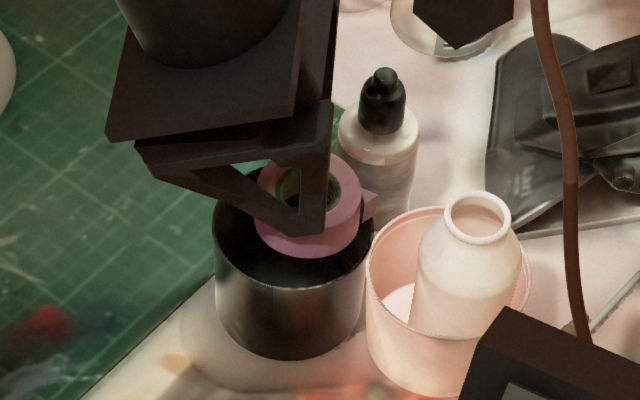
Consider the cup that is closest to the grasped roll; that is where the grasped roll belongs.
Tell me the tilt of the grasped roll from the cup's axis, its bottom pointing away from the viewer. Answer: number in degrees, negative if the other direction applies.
+1

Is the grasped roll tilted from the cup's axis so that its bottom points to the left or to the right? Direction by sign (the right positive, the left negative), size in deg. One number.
-1

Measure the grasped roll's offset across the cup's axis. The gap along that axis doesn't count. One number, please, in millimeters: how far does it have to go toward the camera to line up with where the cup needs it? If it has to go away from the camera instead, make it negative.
+0.8 mm

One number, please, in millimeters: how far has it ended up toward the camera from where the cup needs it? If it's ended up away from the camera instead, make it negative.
-0.8 mm

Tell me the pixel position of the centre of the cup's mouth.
(293,224)

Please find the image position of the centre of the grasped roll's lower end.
(306,216)

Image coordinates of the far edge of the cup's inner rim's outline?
(297,164)

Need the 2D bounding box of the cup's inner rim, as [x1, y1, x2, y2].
[214, 164, 370, 287]

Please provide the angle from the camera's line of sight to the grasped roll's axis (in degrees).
37

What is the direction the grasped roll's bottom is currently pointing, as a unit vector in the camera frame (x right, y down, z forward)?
[-0.07, 0.61, 0.79]

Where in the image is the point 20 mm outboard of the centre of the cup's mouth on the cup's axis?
(294,192)

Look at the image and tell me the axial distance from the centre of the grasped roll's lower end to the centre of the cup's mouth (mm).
4.4

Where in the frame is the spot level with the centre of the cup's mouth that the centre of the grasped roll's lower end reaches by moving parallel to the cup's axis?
(305,223)
